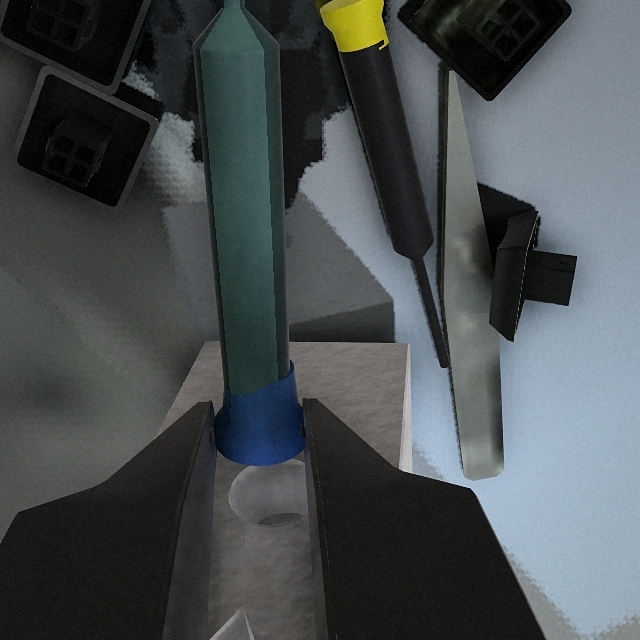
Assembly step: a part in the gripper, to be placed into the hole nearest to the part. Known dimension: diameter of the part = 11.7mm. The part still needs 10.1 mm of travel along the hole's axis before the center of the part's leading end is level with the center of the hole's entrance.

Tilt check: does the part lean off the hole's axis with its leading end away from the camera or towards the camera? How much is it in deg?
Towards, 1°
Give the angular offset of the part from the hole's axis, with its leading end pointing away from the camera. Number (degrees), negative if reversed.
-1
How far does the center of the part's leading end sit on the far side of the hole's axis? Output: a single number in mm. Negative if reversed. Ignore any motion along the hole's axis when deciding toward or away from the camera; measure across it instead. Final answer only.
-1.6
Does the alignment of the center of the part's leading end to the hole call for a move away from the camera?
Yes
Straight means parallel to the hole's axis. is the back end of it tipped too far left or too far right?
right
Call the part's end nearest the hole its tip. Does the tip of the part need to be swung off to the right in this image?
Yes.
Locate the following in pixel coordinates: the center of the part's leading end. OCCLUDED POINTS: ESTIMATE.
(262,440)
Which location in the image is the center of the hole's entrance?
(274,489)
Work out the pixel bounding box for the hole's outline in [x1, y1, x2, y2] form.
[228, 457, 320, 525]
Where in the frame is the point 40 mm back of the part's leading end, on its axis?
(243,115)
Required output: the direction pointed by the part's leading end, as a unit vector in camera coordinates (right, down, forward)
[0.00, 0.87, 0.49]
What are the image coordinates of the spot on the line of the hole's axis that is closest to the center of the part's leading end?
(265,432)
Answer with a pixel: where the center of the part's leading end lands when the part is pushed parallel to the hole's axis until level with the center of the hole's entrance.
(271,498)
